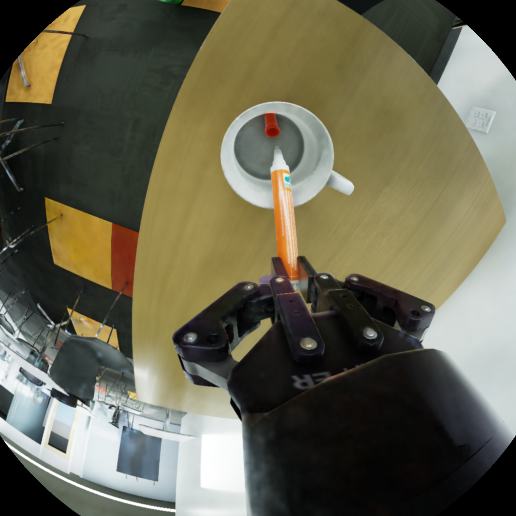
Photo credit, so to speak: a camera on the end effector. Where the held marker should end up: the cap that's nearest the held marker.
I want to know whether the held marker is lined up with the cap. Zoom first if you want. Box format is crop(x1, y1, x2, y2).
crop(220, 90, 320, 190)
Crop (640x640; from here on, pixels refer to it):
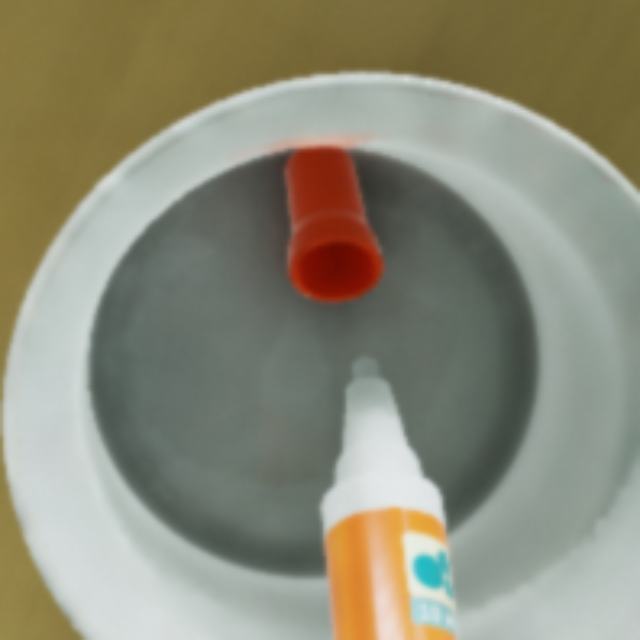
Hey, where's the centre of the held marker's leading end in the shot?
(364, 361)
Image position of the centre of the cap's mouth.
(336, 269)
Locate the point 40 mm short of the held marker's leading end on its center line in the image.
(392, 599)
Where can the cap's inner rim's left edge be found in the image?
(297, 275)
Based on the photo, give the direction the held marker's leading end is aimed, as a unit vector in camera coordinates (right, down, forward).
[-0.06, -0.99, 0.12]
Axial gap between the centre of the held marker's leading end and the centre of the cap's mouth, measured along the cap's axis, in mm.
30 mm
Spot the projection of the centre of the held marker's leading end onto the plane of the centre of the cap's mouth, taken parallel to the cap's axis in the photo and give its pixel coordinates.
(343, 230)
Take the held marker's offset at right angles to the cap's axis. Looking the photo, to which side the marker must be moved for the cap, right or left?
Left
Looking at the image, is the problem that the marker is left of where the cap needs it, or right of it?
It's right of it.
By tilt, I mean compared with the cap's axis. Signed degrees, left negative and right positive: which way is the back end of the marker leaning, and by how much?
-2°
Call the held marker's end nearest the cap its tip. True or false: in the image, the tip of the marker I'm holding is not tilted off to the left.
True
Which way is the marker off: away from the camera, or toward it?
toward
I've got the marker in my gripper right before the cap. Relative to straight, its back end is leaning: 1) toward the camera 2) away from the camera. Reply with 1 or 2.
2
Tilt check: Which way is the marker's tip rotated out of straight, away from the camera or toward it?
The tip is rotated 6° toward the camera.
